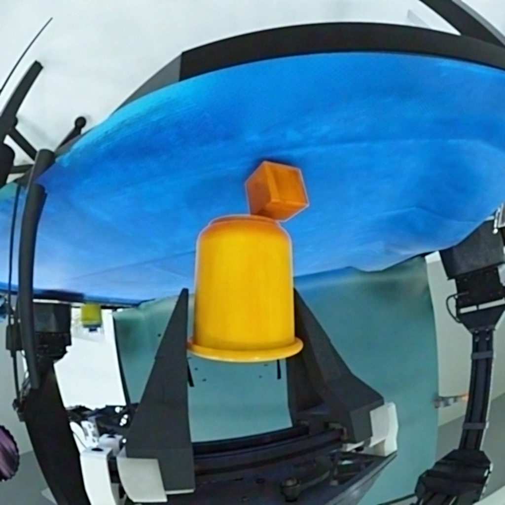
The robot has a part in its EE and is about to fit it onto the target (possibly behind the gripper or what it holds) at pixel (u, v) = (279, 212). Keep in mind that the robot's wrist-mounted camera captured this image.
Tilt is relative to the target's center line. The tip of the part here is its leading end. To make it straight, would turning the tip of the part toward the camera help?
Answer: No

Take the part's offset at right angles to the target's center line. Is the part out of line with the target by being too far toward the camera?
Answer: Yes

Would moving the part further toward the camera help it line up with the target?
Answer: No

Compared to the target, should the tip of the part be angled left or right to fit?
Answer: Left.

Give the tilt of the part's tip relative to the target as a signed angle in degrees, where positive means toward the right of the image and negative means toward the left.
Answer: +9°

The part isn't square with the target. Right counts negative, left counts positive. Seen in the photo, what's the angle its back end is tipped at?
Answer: 9°

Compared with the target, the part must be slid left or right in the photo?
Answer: Right

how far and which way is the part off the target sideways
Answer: 20 mm left

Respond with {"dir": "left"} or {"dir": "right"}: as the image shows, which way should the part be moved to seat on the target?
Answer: {"dir": "right"}
